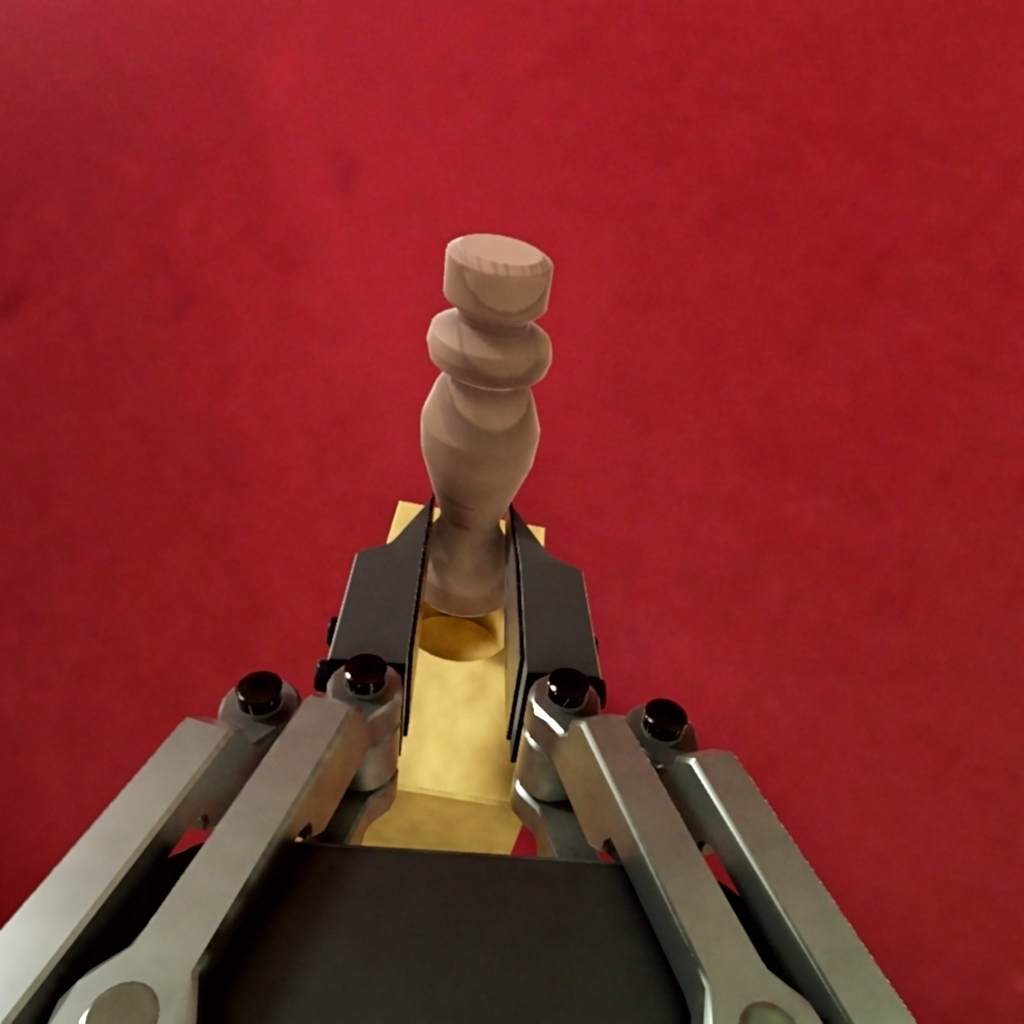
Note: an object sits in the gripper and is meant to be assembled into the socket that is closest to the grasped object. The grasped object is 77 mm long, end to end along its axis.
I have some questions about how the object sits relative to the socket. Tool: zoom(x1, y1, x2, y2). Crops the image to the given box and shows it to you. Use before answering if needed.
zoom(220, 190, 800, 770)
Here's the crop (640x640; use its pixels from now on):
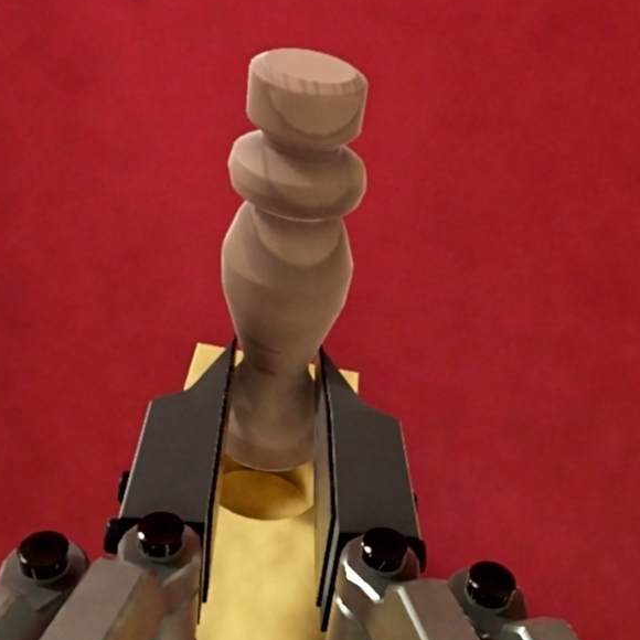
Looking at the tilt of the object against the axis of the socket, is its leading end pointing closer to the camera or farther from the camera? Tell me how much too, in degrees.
1.4 degrees closer
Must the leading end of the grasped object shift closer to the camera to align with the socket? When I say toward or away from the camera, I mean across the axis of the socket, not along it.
Yes
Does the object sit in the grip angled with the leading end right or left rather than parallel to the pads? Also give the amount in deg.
2.8 degrees left
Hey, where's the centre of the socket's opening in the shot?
(261, 473)
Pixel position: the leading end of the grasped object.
(266, 437)
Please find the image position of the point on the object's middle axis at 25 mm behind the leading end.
(283, 345)
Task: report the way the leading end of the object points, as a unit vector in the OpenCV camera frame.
[-0.17, 0.76, 0.63]
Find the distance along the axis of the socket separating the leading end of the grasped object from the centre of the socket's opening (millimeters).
7.4
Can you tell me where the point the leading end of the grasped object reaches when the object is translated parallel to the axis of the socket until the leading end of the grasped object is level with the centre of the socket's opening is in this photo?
(262, 460)
